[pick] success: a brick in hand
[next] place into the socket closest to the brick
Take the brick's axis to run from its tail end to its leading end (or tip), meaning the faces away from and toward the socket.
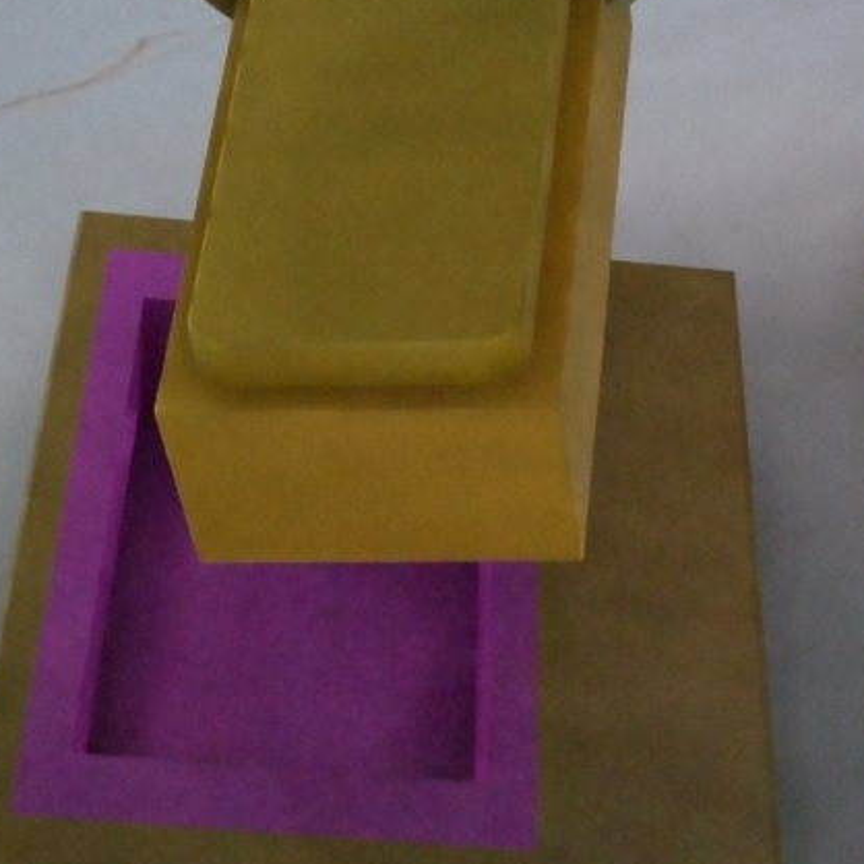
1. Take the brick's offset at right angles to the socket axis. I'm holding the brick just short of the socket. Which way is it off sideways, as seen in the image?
Right.
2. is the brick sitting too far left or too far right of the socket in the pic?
too far right
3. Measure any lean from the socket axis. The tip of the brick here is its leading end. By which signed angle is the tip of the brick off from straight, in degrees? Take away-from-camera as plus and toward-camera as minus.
+13°
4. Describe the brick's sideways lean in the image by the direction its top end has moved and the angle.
Left, 12°
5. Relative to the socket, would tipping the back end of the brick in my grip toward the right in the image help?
Yes
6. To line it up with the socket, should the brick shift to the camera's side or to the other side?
the camera's side
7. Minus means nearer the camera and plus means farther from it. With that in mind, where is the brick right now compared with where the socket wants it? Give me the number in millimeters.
+2.8 mm
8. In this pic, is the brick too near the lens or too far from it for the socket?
Too far
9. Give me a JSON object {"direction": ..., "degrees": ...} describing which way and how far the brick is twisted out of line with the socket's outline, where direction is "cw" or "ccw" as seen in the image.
{"direction": "cw", "degrees": 5}
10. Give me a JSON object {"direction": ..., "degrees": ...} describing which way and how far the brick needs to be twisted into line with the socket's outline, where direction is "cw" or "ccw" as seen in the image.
{"direction": "ccw", "degrees": 5}
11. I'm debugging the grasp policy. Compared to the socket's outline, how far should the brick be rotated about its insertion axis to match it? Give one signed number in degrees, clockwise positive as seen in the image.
-5°
